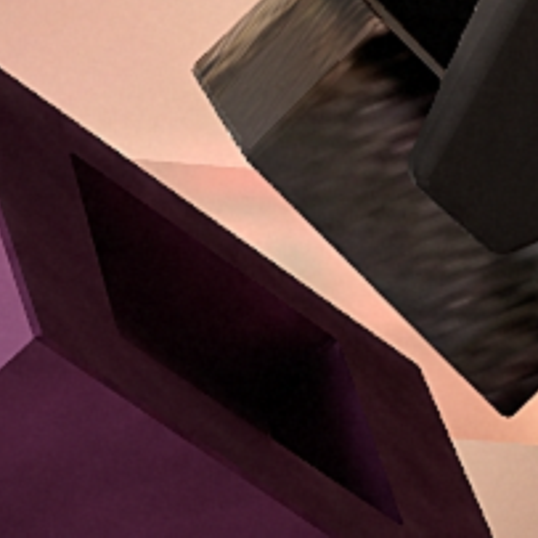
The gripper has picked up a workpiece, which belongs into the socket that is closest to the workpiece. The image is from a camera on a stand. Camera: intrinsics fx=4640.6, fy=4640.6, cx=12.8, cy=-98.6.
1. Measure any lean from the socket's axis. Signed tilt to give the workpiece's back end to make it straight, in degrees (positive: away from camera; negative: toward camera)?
-11°

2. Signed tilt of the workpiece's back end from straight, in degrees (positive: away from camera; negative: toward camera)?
+11°

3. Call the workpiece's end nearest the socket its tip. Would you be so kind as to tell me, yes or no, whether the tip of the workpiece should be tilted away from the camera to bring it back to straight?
Yes
